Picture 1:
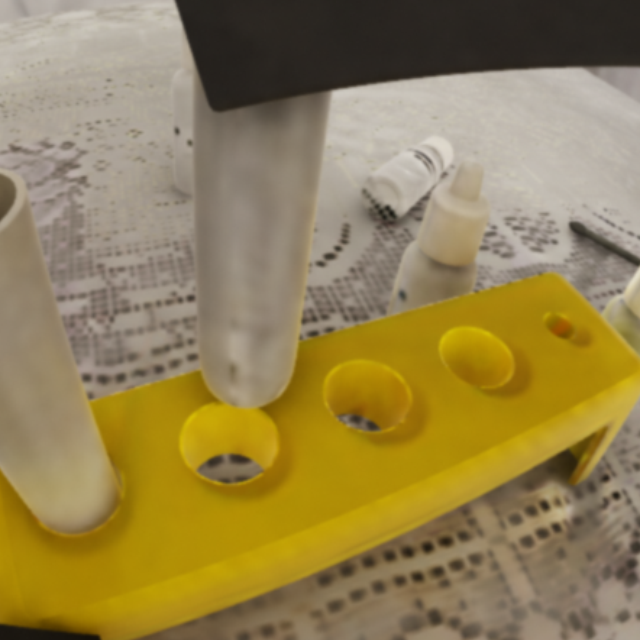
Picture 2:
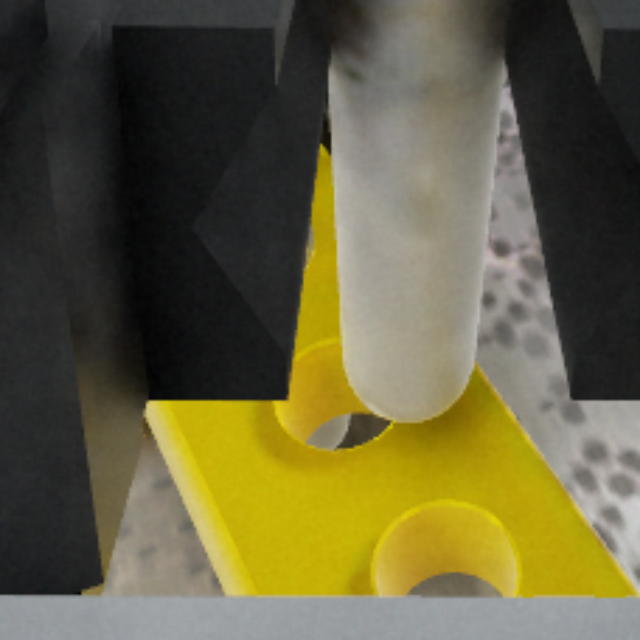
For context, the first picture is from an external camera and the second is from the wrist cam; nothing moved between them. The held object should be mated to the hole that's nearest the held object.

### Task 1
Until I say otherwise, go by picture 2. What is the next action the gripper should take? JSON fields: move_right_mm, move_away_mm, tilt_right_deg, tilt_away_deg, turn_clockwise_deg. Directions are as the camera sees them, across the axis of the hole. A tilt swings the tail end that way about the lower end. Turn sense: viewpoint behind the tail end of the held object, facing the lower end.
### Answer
{"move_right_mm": -8.5, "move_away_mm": 3.2, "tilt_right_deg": -5, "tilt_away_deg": 1, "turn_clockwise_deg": 0}
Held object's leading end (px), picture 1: (246, 384)
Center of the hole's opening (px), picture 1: (229, 440)
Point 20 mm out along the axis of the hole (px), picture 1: (228, 363)
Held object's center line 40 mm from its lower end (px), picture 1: (257, 166)
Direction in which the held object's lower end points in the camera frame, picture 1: [-0.09, 0.72, 0.68]
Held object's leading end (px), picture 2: (407, 382)
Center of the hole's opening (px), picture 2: (340, 392)
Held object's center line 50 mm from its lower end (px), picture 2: (416, 80)
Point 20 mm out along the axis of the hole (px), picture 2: (319, 295)
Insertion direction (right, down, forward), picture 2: [0.07, 0.70, 0.71]
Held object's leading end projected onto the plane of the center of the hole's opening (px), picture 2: (410, 400)
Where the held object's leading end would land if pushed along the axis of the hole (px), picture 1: (245, 399)
